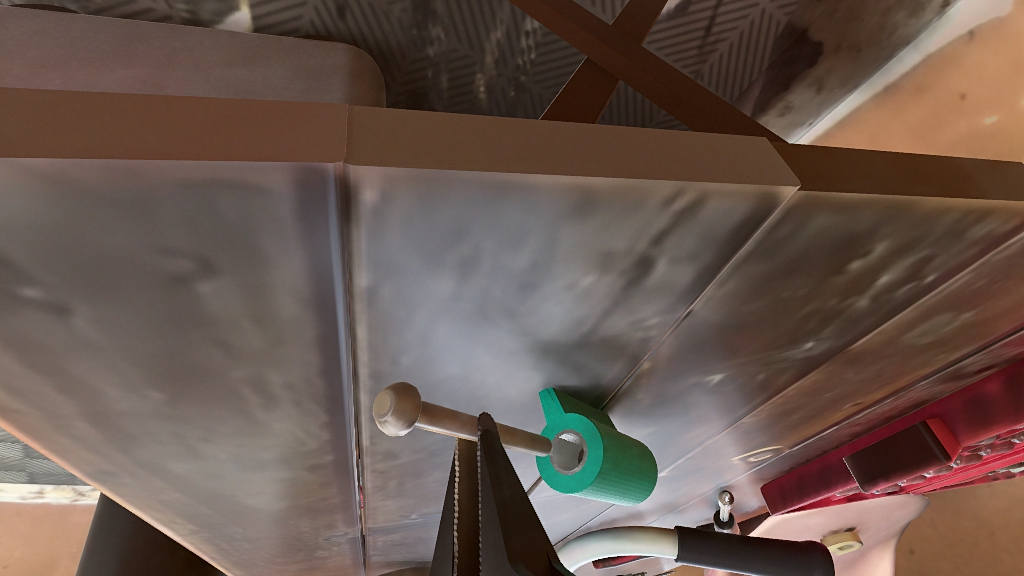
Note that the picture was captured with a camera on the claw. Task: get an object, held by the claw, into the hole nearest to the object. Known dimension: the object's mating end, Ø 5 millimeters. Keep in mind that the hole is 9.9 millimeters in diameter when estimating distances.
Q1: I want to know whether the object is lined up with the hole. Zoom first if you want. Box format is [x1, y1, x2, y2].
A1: [480, 400, 600, 520]
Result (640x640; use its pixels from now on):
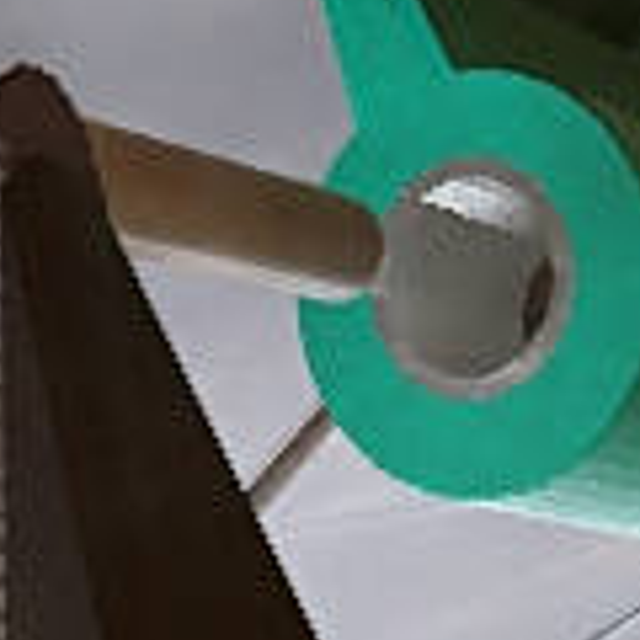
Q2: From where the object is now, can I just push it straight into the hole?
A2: Yes. It's lined up and straight, so guide it straight in.
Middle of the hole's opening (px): (469, 276)
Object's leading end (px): (344, 249)
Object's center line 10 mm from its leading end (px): (229, 219)
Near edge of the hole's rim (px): (552, 302)
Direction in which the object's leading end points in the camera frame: [0.56, 0.37, 0.74]
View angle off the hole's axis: 30°
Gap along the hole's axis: 12.0 mm
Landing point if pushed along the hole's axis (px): (466, 288)
